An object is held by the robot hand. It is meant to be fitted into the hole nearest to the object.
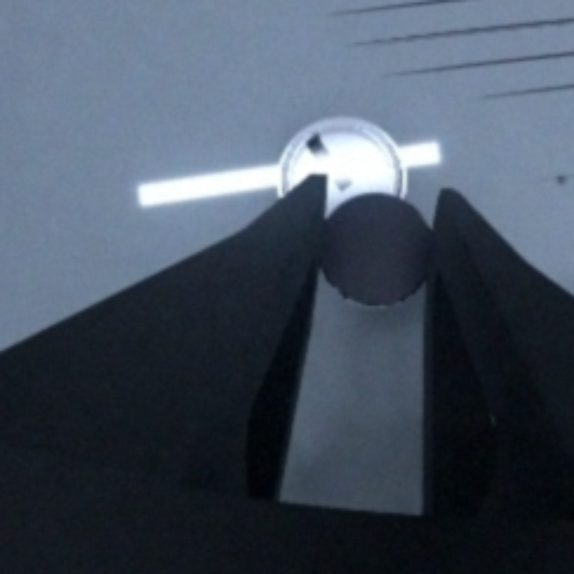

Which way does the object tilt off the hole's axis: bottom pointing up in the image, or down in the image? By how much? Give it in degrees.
Can't tell exactly from this view: probably between 21 degrees up and 18 degrees down. I'd look again from closer, or from another side.

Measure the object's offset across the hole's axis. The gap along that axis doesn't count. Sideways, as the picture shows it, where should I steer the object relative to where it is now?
Further left

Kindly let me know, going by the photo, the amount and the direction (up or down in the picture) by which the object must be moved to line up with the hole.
Up, 17.5 mm

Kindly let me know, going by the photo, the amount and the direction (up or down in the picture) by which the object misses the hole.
Down, 17.5 mm

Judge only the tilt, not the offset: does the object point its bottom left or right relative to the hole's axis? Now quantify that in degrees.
Hard to tell from this view: probably between 11 degrees left and 27 degrees right. I'd look again from closer, or from another side.

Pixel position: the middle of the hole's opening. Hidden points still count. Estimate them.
(341, 176)

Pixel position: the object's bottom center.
(375, 251)

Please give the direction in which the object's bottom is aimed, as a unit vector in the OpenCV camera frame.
[-0.06, 0.29, 0.96]

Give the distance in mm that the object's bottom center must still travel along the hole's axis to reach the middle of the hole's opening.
Can't tell exactly from nearly end-on: probably 24 to 40 mm. A look from the side would settle it.

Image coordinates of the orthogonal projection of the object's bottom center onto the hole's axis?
(338, 152)

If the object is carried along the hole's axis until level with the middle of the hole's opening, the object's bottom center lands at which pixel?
(371, 256)
